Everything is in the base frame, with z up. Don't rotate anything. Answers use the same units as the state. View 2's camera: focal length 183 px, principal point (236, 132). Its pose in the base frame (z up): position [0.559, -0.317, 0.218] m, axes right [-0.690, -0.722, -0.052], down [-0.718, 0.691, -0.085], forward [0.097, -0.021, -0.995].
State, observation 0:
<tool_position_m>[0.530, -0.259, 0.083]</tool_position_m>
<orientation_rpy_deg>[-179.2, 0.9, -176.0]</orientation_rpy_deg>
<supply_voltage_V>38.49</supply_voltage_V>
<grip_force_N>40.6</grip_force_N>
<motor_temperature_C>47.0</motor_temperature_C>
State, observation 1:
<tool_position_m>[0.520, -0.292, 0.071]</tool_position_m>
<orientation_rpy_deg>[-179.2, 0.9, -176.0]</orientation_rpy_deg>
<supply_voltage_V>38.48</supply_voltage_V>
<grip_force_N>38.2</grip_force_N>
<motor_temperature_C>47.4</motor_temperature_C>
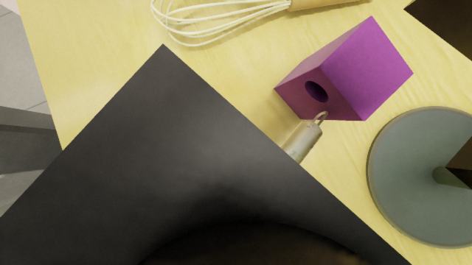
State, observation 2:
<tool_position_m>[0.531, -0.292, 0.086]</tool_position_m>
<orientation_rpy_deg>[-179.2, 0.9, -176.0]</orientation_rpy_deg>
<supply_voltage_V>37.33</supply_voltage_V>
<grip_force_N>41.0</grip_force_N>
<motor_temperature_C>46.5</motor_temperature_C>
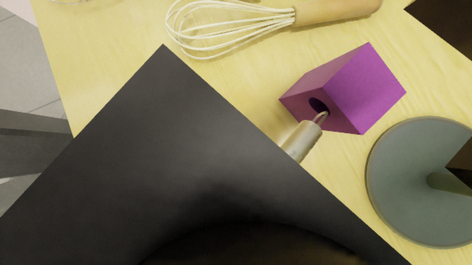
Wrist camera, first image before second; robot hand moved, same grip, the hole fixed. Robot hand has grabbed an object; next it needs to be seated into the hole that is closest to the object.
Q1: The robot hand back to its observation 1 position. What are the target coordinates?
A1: [0.520, -0.292, 0.071]

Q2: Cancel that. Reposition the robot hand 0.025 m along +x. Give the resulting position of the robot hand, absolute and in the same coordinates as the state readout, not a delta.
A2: [0.556, -0.292, 0.086]
